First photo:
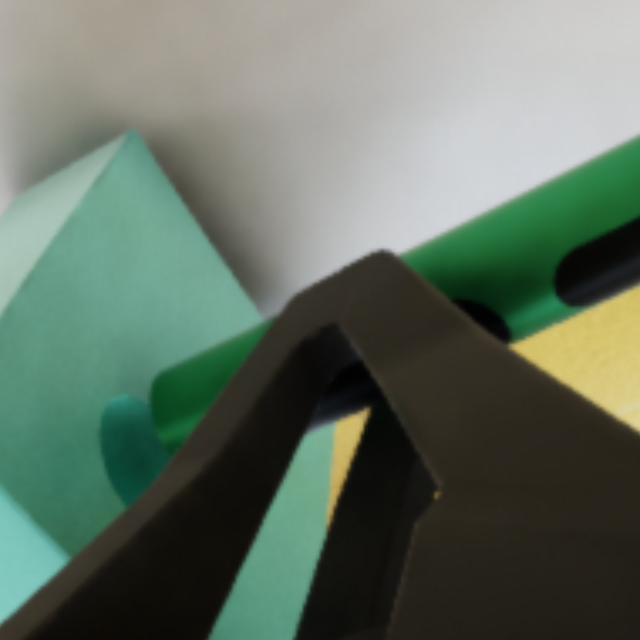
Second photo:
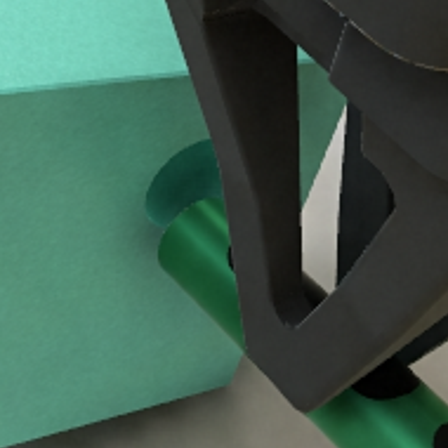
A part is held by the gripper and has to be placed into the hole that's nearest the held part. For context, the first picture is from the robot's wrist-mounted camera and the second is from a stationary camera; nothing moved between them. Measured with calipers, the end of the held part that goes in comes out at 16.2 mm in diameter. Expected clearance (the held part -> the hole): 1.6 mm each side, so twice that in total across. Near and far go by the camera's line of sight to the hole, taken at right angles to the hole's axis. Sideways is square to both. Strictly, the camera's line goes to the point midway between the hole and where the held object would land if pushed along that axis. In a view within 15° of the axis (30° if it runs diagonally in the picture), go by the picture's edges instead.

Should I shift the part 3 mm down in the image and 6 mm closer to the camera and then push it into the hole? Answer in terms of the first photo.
Not yet. Swing the part's back end 6° farther from the camera, pivoting on its leading end. Then make that move, and push it straight in.
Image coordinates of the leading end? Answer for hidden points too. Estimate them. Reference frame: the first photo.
(184, 422)
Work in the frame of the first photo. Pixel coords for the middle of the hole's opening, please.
(145, 461)
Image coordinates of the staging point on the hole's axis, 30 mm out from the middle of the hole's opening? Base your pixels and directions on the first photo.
(331, 387)
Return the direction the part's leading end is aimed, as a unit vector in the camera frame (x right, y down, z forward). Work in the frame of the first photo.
[-0.87, 0.45, 0.22]
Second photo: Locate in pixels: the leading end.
(193, 233)
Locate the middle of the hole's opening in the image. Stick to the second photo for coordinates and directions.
(194, 184)
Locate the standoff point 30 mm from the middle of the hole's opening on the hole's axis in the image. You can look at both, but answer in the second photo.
(293, 303)
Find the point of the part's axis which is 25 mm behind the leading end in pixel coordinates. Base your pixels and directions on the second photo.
(286, 324)
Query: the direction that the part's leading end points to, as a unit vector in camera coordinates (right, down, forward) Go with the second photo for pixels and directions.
[-0.59, -0.52, 0.62]
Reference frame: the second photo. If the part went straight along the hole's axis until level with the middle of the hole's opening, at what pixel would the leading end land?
(179, 216)
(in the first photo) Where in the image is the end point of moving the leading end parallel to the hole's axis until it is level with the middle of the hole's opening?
(159, 432)
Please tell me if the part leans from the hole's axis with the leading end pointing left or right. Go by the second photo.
left
